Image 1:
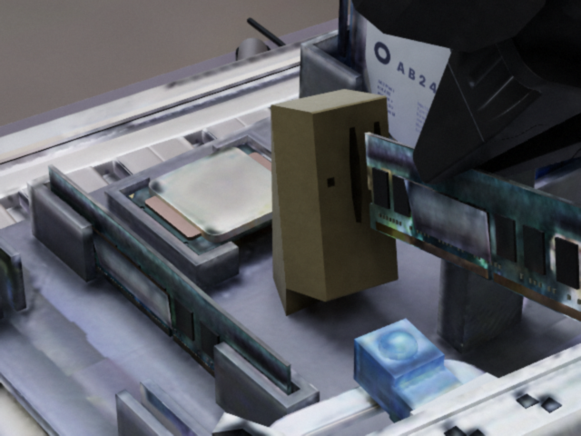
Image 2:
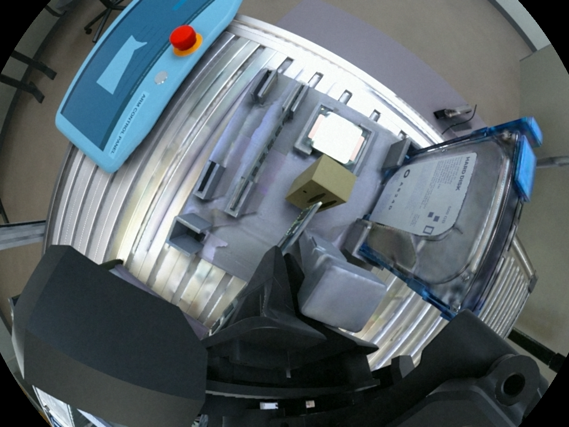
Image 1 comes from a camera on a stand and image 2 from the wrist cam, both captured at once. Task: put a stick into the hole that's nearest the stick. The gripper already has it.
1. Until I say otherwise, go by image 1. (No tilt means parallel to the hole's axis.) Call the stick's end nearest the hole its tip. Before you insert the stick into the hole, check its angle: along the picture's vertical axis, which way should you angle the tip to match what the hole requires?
Down
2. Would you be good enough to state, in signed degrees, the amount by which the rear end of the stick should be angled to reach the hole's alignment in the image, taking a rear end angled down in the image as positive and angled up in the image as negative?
-4°
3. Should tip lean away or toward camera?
toward
